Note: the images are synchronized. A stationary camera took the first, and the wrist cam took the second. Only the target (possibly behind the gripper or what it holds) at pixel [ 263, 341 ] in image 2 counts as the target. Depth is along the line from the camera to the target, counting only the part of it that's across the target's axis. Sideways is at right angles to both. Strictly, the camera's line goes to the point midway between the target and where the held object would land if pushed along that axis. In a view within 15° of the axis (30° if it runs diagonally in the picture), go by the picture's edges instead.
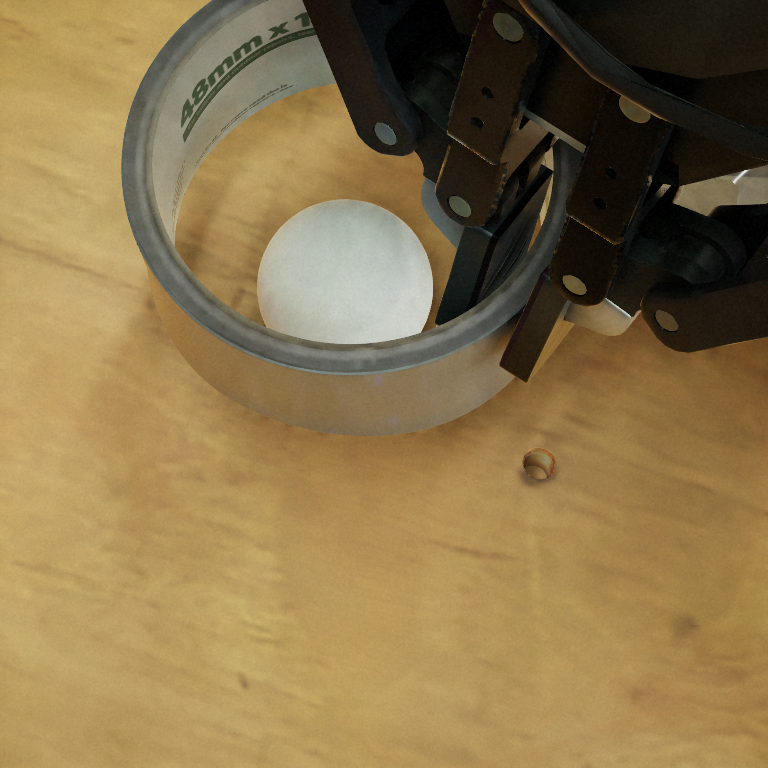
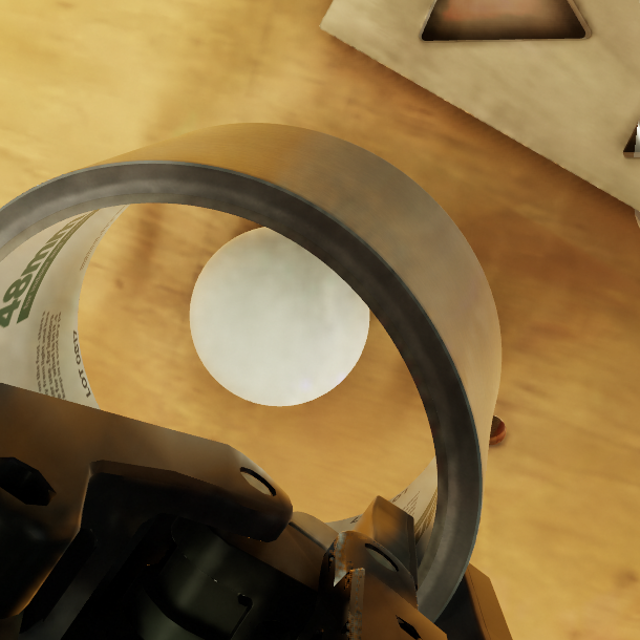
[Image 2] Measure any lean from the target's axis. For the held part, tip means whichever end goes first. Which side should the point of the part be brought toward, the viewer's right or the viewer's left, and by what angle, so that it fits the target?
The viewer's left, 4.5°

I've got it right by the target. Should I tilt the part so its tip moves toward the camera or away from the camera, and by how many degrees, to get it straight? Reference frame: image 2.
Tip away from the camera, 4.0°

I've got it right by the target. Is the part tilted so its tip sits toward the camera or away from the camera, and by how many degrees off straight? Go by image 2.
Tip toward the camera, 4.0°

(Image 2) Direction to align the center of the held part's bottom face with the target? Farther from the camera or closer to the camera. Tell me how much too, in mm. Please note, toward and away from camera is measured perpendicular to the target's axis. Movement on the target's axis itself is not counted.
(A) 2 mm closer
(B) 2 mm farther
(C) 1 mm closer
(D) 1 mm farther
B

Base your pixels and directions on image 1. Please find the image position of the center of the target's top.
(350, 256)

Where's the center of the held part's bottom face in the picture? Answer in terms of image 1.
(358, 239)

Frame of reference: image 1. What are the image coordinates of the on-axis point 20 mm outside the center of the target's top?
(357, 221)

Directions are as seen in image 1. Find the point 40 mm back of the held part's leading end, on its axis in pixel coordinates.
(352, 168)

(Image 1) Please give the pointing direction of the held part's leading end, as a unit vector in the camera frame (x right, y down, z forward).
[0.02, 0.30, 0.95]

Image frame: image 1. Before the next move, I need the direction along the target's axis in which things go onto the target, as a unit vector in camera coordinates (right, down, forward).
[-0.08, 0.32, 0.94]

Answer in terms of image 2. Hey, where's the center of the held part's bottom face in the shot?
(263, 343)

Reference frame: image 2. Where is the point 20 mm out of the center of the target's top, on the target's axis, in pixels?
(242, 375)

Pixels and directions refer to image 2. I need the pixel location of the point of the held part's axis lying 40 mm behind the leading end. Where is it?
(190, 424)

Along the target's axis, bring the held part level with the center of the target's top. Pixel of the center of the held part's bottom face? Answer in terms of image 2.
(268, 334)

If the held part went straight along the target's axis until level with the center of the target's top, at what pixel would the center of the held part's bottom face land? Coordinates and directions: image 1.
(356, 249)
